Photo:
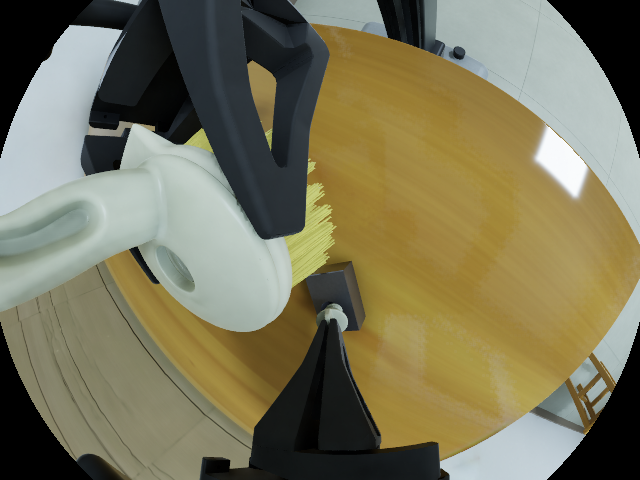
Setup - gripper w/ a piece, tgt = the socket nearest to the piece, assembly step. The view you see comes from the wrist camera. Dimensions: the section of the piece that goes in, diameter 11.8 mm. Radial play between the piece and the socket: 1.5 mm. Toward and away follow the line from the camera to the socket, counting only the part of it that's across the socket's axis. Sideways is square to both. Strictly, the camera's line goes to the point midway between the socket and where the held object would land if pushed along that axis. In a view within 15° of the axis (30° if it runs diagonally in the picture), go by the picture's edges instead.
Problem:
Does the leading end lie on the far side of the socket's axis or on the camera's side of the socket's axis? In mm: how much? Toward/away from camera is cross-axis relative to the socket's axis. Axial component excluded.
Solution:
camera's side, 4 mm
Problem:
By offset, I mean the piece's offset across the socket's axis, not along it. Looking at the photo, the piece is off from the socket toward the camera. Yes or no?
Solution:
Yes
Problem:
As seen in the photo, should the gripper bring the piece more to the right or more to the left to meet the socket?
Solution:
It should bring it more to the left.
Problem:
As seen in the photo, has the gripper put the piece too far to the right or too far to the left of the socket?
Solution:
It has put it too far to the right.
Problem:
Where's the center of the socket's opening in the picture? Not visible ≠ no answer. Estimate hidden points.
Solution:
(330, 310)
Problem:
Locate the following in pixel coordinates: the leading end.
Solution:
(334, 309)
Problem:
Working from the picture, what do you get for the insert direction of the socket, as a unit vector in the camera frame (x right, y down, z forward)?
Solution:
[0.39, -0.22, 0.89]
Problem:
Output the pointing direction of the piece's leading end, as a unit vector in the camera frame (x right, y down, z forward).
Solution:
[0.14, -0.26, 0.96]
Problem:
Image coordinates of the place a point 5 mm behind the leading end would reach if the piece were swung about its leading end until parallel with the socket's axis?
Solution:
(331, 313)
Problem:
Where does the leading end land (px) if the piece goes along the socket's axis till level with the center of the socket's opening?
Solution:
(335, 308)
